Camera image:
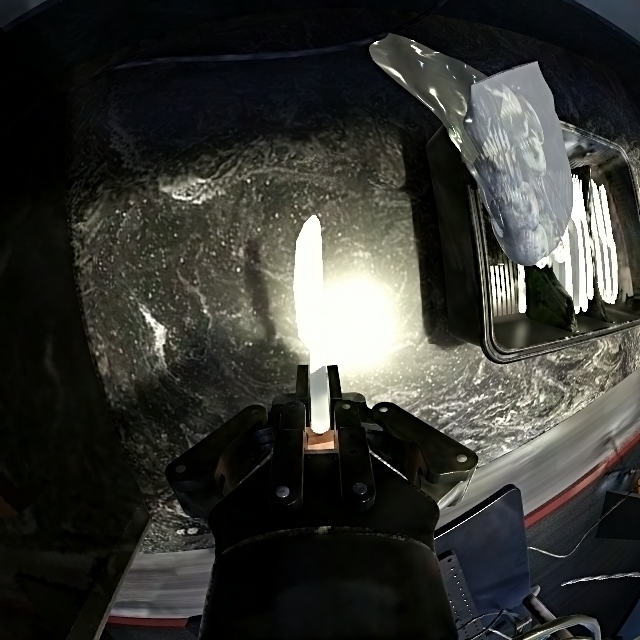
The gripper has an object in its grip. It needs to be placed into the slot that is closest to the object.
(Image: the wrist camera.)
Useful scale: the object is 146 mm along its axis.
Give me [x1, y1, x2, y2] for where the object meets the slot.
[270, 360, 370, 460]
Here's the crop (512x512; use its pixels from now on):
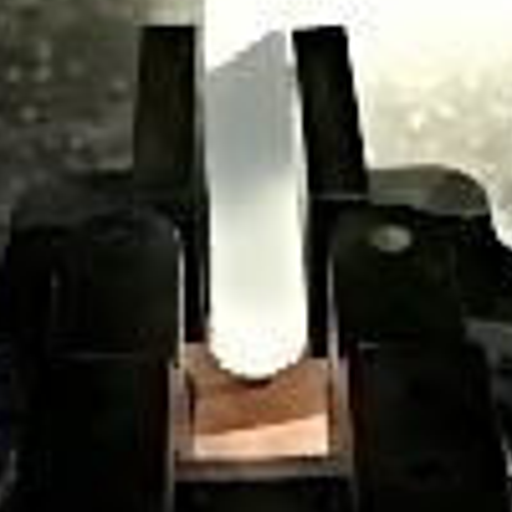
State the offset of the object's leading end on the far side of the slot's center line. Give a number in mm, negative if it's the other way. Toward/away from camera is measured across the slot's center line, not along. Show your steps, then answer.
Leading end at x=263, y=371, slot at x=224, y=389
Gap along the axis ≈ 6.4 mm
Pushed straight in, it lands at x=266, y=402
Its miss has a component of 17.4 px toward the camera
Scale that way ≈ 4.96 px/mm
Offset = 17.4 / 4.96 = 3.5 mm
So: -3.5
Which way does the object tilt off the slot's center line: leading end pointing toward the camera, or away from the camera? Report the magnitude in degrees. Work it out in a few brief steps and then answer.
Leading end at x=263, y=371
50 mm back along its center line: x=240, y=77
If it were straight, that would be at x=238, y=77
The difference has a component of 0.7 px away from the camera
At about 4.7 px/mm, that's 0.7 / 4.7 = 0.1 mm
Its tail end leans asin(0.1 / 50) = 0° that way
So: 0 degrees
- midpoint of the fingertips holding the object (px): x=247, y=87
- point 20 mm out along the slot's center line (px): x=213, y=286
